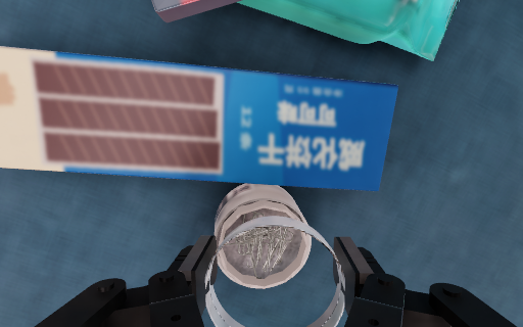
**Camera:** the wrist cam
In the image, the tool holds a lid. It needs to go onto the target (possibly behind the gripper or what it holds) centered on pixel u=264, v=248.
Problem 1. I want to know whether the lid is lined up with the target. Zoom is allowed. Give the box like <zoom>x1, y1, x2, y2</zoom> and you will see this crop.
<zoom>140, 87, 380, 327</zoom>
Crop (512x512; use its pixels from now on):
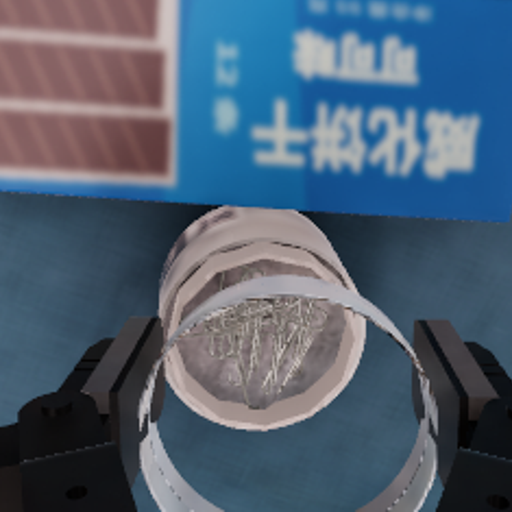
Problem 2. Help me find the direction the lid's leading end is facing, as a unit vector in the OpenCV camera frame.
[0.04, -0.15, 0.99]
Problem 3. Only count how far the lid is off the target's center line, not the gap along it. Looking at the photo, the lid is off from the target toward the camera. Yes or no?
Yes
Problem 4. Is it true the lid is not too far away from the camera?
Yes
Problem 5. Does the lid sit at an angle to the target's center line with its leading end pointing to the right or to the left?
Right
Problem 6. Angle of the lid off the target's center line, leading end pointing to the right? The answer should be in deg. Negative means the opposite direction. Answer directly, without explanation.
7
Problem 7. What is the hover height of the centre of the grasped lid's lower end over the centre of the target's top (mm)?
33.1
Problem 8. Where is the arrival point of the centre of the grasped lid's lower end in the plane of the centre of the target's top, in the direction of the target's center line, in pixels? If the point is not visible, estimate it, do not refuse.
(268, 331)
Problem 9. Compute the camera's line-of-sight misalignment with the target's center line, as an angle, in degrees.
29
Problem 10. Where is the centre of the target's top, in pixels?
(264, 344)
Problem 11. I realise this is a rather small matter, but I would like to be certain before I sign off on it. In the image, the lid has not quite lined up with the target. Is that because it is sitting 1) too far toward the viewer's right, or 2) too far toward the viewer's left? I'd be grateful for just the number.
1
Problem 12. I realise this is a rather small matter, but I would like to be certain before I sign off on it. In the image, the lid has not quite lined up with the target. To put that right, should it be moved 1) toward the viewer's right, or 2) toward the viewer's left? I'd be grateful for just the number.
2
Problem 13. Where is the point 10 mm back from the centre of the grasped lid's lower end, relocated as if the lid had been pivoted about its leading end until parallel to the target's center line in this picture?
(294, 434)
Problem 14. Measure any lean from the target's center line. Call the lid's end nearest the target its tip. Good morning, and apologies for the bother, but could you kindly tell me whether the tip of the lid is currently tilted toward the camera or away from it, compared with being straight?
Away
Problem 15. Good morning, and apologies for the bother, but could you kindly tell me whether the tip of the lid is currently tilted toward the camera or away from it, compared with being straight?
Away
